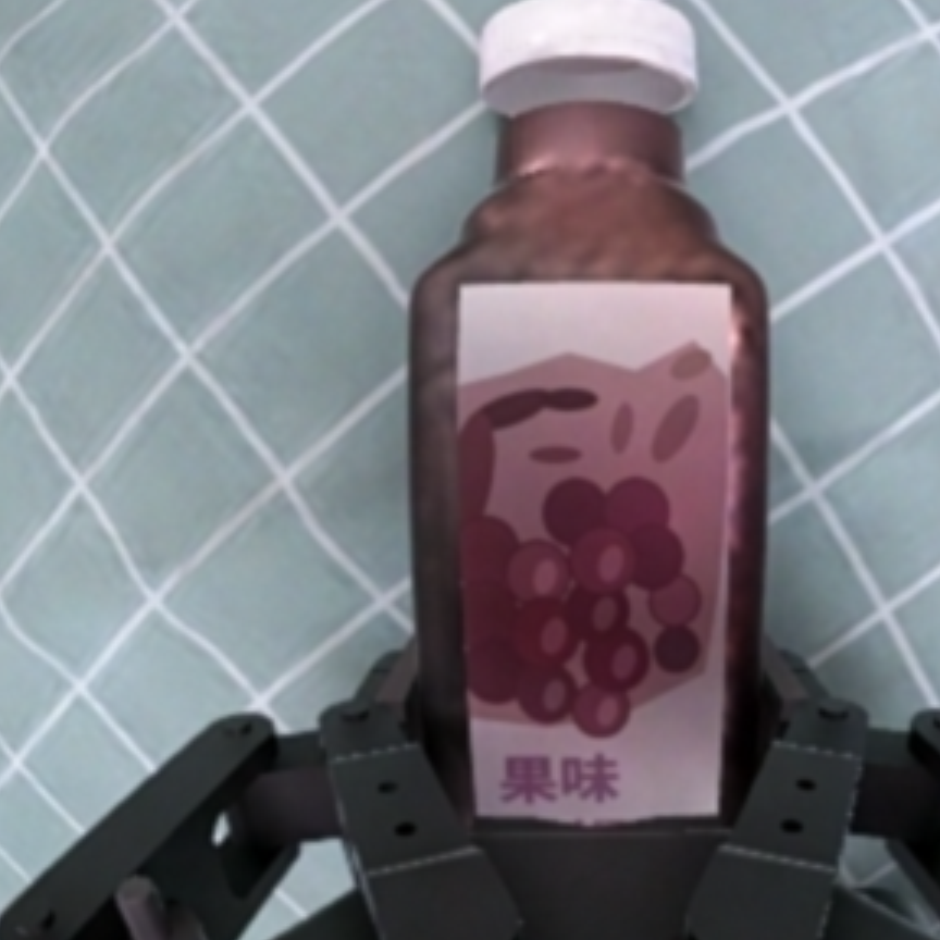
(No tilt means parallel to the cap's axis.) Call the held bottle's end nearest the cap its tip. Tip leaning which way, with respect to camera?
Away from the camera.
